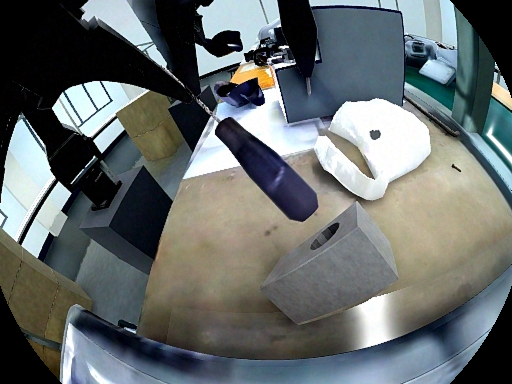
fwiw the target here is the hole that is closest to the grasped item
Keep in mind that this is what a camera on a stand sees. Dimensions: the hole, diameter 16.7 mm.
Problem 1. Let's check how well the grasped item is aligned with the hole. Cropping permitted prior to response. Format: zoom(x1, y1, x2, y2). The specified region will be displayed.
zoom(180, 90, 380, 290)
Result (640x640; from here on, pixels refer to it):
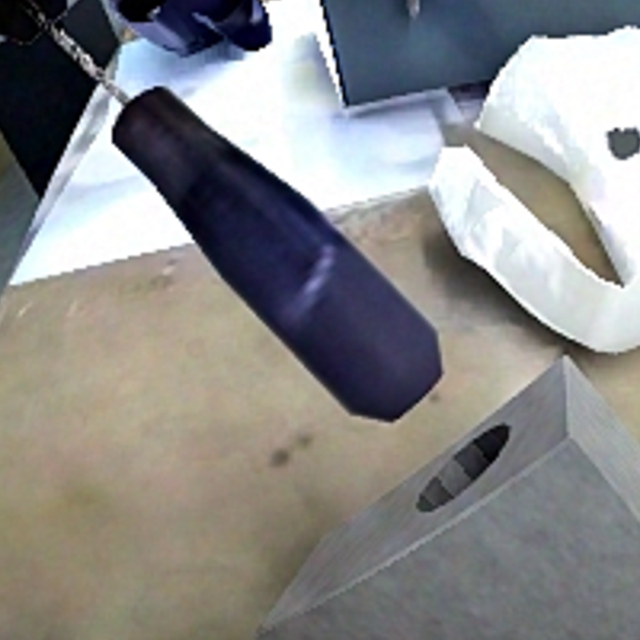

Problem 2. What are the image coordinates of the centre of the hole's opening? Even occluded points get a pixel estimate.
(462, 467)

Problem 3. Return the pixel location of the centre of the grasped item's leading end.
(417, 398)

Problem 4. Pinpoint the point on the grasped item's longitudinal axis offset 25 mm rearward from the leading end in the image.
(286, 260)

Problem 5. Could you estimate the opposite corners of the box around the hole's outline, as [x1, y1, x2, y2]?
[415, 424, 510, 512]

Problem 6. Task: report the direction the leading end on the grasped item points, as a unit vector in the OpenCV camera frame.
[0.67, 0.72, -0.18]

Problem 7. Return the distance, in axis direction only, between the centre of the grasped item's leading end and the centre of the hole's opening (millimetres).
11.1

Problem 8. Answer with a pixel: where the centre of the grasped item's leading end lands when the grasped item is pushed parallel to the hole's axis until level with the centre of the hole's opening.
(472, 458)

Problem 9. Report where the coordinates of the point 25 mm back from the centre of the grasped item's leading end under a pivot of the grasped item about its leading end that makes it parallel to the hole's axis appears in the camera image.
(286, 259)

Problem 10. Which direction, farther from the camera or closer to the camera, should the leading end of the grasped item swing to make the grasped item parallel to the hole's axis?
Farther
